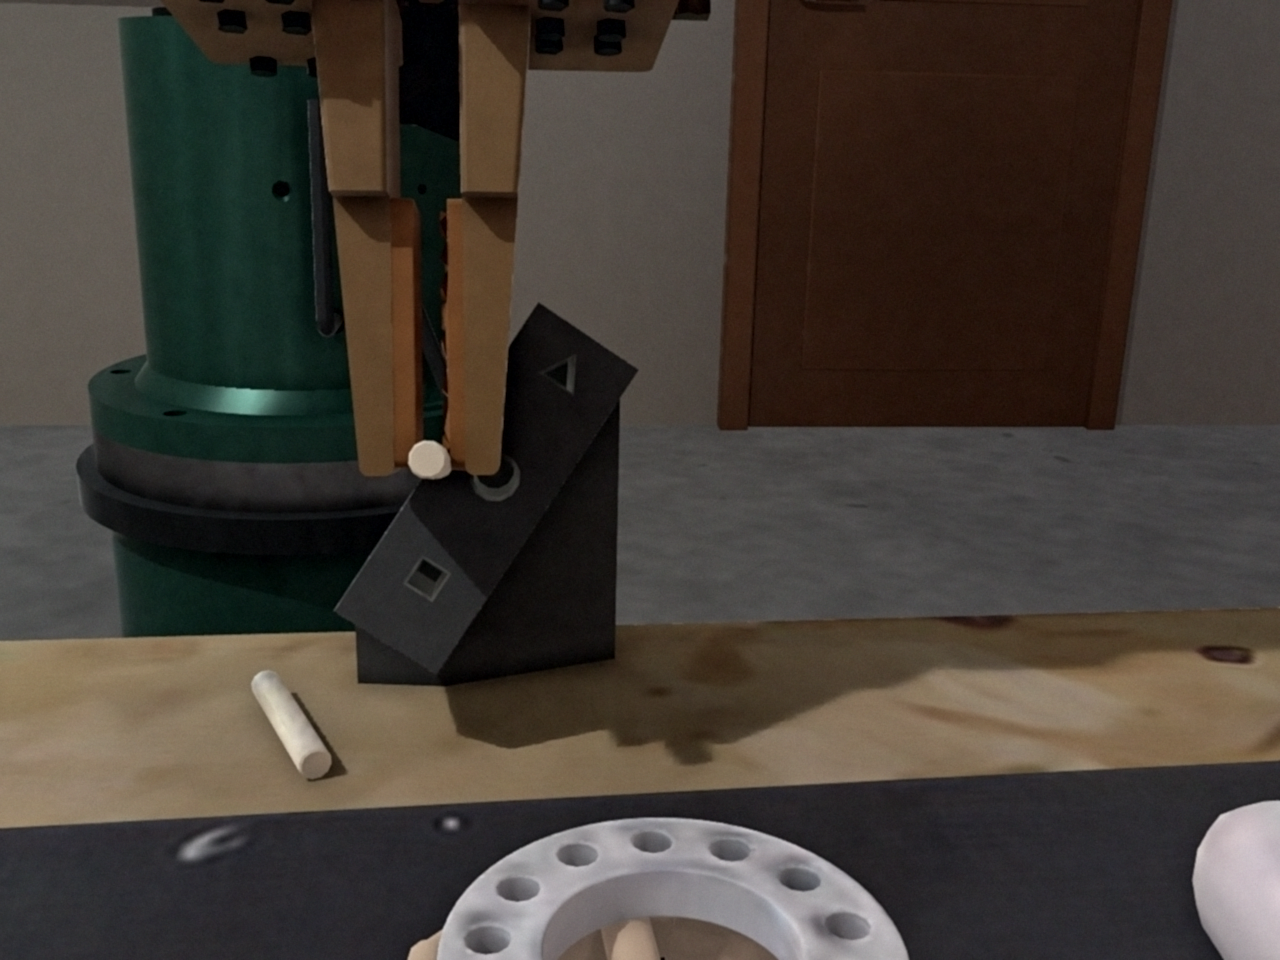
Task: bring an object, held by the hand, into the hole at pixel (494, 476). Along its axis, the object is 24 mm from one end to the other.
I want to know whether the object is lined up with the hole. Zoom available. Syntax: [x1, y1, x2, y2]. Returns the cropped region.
[330, 350, 590, 610]
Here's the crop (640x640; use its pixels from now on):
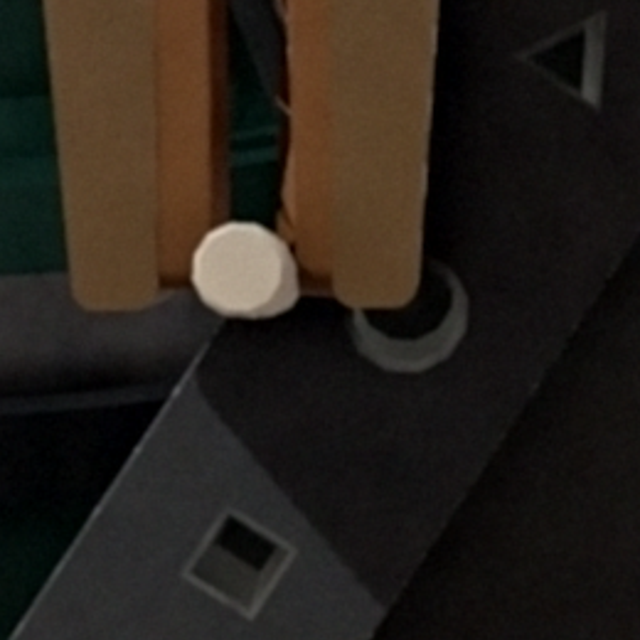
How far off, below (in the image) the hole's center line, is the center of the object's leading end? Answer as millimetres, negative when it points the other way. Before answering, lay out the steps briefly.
Leading end at (263, 274), hole at (406, 310)
Gap along the axis ≈ 0.7 mm
Pushed straight in, it lands at (263, 274)
Its miss has a component of 37.9 px up in the image
Scale that way ≈ 17.15 px/mm
Offset = 37.9 / 17.15 = 2.2 mm
=> -2.2
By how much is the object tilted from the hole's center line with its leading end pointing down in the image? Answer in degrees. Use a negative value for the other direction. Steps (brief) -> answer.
Leading end at (263, 274)
20 mm back along its center line: (243, 270)
If it were straight, that would be at (246, 301)
The difference has a component of 30.7 px up in the image
At about 19.37 px/mm, that's 30.7 / 19.37 = 1.6 mm
Its tail end leans asin(1.6 / 20) = 5° that way, so its leading end points down in the image
=> 5
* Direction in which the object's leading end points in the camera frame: [-0.11, 0.00, 0.99]
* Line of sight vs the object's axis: 3°
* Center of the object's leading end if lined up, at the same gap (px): (406, 311)
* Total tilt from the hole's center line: 5°
